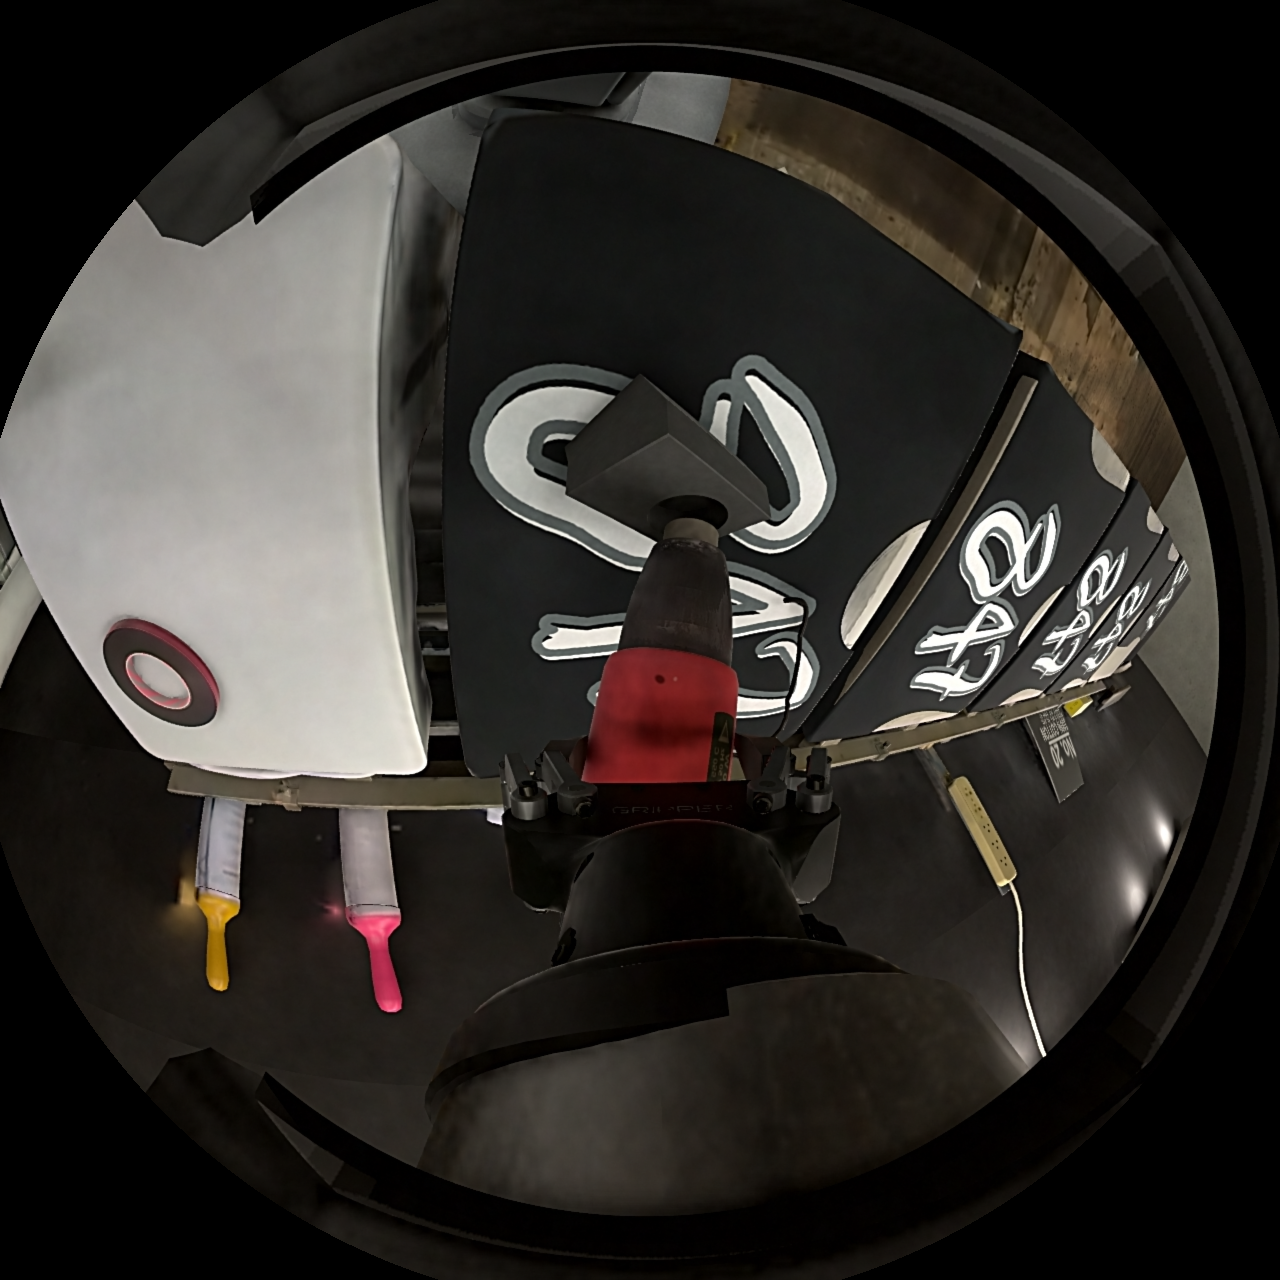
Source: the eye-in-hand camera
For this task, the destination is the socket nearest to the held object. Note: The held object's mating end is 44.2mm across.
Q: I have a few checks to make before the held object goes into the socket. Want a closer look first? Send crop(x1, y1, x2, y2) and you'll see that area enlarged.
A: crop(500, 440, 900, 840)
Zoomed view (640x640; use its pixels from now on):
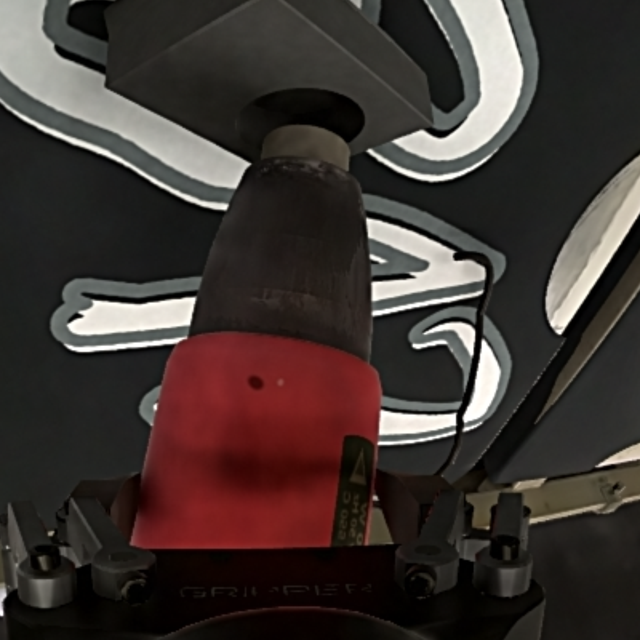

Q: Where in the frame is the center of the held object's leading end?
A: (306, 146)

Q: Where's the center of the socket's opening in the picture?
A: (300, 124)

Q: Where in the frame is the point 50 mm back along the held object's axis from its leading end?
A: (289, 272)

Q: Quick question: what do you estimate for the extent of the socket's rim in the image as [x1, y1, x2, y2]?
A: [235, 87, 365, 155]

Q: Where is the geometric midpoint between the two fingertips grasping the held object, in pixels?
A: (257, 473)

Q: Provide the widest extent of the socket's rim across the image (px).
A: 130 px

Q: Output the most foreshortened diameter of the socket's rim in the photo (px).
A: 67 px

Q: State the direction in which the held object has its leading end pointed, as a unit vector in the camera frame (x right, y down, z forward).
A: [0.16, -0.95, 0.27]

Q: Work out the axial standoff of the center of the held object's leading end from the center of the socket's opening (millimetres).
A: 4 mm

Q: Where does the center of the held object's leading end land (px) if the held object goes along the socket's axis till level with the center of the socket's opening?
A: (306, 138)

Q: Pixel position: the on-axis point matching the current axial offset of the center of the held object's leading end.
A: (301, 132)

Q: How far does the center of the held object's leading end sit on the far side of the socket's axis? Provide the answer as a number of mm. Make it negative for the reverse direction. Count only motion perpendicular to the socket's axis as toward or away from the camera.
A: 10

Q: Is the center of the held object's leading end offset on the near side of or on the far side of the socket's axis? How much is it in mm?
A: far side, 10 mm

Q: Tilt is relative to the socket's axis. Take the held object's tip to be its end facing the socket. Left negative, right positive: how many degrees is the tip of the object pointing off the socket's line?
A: 10°

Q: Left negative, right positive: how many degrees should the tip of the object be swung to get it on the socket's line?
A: -10°
